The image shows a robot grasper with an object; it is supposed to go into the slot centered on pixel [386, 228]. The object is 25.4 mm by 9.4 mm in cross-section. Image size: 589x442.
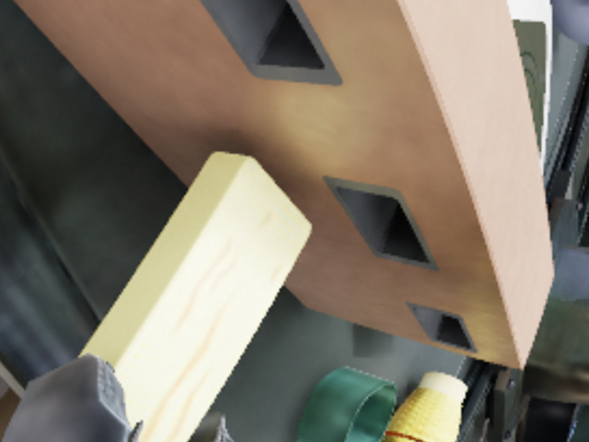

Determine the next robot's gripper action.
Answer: Twist the object 6° clockwise, as seen from its rear end. Move the object 24.6 mm right and 8.2 mm farther from the camera. Then push it straight in.
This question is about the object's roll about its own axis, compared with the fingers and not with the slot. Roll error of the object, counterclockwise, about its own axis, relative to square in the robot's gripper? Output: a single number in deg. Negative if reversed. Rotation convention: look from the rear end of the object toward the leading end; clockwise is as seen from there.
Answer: 8
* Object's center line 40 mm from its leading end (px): [154, 373]
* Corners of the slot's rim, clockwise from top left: [334, 186], [396, 198], [430, 264], [377, 251]
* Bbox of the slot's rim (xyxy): [334, 186, 430, 264]
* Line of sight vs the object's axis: 71°
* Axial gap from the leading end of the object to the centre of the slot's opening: 5.8 mm
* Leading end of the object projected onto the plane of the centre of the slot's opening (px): [280, 163]
